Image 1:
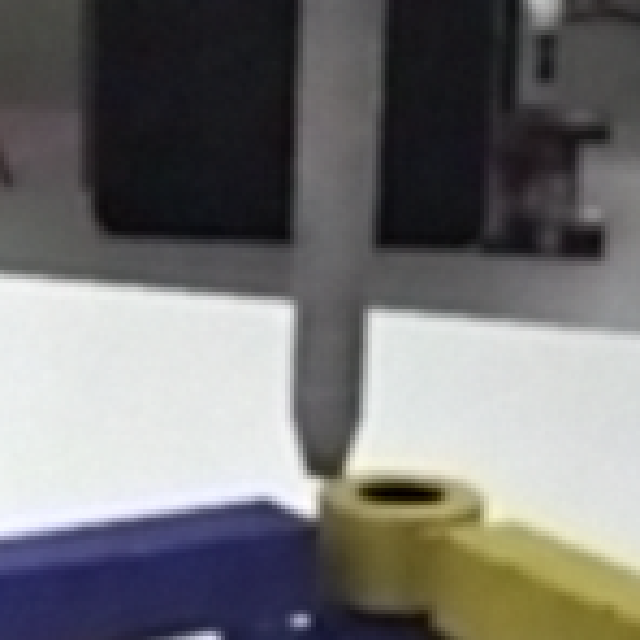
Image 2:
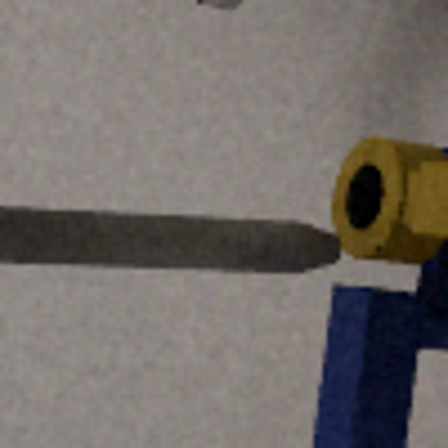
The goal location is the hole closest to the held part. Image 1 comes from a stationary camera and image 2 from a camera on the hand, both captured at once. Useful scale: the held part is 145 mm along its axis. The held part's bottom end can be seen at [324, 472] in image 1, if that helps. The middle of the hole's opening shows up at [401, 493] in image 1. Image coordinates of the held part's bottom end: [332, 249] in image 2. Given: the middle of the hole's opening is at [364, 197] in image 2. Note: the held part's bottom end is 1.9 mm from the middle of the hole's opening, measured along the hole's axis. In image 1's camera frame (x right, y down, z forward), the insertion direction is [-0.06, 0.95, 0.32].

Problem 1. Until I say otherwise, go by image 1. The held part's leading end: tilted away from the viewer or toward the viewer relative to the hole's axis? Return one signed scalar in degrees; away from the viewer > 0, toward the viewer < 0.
6

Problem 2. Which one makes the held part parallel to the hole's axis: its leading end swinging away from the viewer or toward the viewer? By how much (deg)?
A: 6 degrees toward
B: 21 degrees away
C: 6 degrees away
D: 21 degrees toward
A

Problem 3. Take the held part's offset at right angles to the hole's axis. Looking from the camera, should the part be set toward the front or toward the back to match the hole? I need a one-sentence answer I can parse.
It should be set toward the back.

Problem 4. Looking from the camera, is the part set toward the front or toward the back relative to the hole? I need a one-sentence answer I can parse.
It is set toward the front.

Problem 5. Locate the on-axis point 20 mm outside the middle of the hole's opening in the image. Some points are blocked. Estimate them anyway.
[413, 250]

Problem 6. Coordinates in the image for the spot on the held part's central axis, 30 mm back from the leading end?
[339, 105]

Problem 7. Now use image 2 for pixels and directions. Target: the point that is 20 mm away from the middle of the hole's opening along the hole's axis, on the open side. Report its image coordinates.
[212, 177]

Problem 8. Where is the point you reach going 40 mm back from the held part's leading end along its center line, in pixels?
[33, 236]

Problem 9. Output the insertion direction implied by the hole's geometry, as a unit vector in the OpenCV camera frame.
[0.92, 0.05, 0.40]

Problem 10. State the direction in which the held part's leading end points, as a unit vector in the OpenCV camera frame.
[0.88, -0.03, 0.47]

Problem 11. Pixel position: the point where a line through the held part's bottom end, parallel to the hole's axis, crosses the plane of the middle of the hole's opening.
[347, 251]

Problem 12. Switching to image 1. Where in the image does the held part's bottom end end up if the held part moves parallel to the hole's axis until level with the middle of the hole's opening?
[323, 496]

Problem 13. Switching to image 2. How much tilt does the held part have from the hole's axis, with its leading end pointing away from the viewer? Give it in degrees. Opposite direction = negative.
5

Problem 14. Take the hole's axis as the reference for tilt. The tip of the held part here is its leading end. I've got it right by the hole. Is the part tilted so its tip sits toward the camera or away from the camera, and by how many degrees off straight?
Tip away from the camera, 5°
